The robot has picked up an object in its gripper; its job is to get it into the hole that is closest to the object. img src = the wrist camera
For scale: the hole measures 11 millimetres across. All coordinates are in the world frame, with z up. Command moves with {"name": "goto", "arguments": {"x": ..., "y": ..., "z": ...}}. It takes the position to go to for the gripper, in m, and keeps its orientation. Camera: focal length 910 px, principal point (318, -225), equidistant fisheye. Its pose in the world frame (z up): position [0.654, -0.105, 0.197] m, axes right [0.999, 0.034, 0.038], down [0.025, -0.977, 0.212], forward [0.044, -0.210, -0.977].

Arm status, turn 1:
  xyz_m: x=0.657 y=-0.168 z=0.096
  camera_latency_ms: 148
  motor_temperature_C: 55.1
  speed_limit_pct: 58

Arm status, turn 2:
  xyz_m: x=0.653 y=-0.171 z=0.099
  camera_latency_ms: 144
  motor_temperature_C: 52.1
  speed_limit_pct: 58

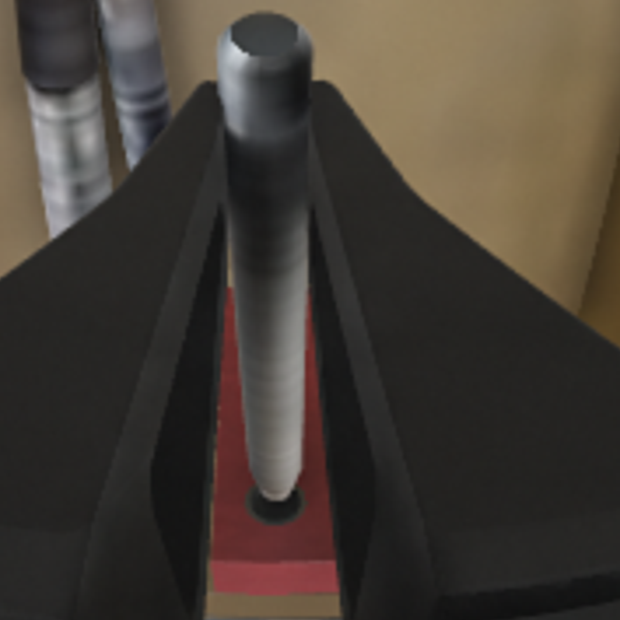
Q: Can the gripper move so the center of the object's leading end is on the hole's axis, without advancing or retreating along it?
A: {"name": "goto", "arguments": {"x": 0.653, "y": -0.171, "z": 0.101}}
